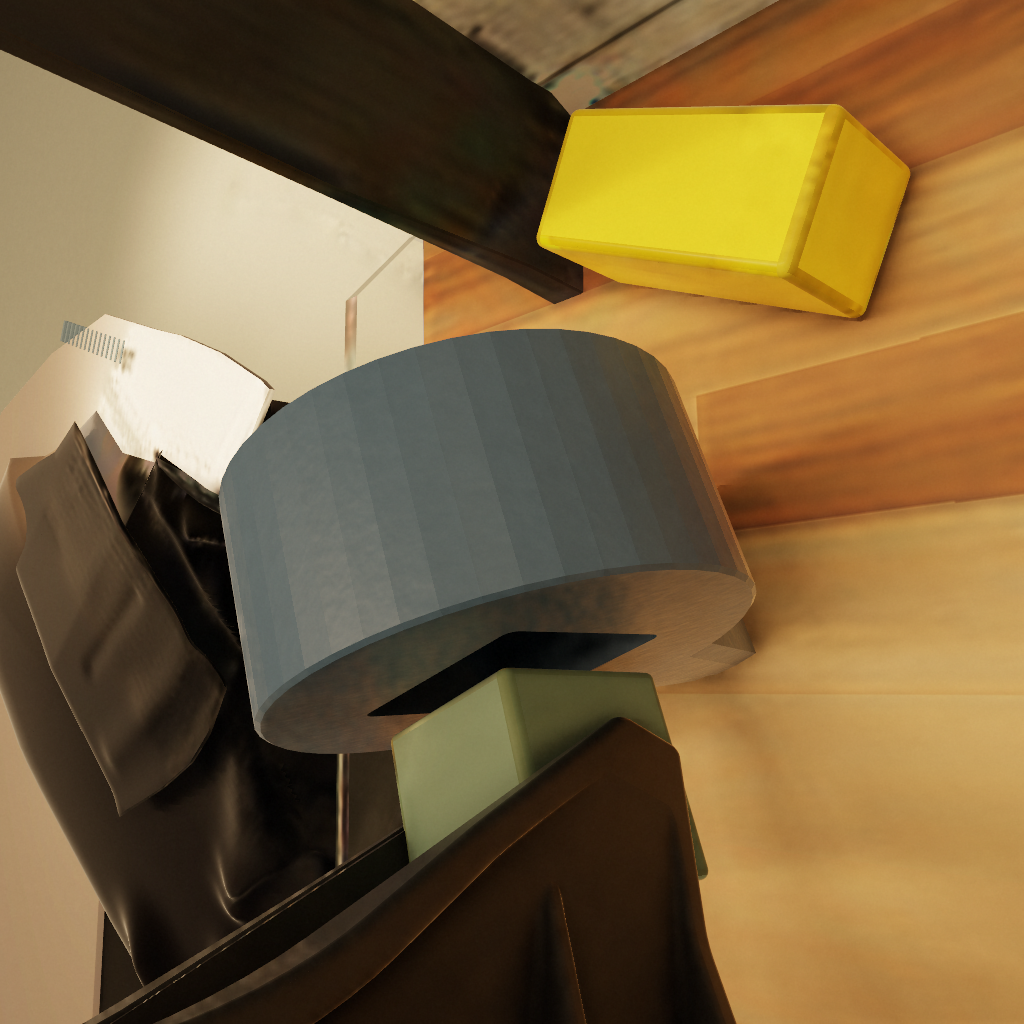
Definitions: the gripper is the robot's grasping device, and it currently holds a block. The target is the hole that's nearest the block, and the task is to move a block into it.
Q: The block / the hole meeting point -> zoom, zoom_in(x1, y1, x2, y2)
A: zoom_in(270, 520, 740, 990)
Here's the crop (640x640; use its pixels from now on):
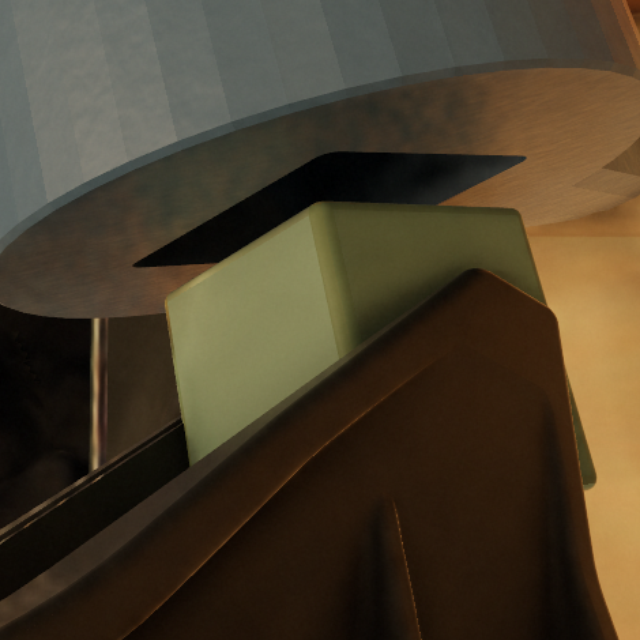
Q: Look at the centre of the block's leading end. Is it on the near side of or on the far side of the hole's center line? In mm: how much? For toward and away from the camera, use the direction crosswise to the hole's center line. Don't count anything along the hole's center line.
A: far side, 1.8 mm
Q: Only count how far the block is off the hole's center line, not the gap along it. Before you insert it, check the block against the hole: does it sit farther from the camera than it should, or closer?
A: Farther
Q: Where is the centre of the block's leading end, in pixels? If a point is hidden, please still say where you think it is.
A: (339, 250)
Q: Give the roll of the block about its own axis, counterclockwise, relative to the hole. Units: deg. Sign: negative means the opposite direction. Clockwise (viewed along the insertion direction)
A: 5
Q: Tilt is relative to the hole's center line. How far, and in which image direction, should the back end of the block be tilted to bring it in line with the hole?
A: 3° to the right
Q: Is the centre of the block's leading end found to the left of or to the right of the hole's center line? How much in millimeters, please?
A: left, 0.2 mm
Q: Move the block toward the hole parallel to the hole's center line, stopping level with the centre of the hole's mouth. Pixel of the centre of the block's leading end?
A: (330, 216)
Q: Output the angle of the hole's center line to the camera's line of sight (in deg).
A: 76°
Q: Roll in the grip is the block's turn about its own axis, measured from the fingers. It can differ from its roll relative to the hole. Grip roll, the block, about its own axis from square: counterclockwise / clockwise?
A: counterclockwise
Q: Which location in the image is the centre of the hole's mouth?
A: (331, 211)
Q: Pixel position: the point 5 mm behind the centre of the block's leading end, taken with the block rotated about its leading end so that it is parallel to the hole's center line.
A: (352, 294)
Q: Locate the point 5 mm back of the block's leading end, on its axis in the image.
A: (349, 294)
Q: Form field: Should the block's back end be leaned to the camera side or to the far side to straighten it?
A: The back end should be leaned 3° to the far side.
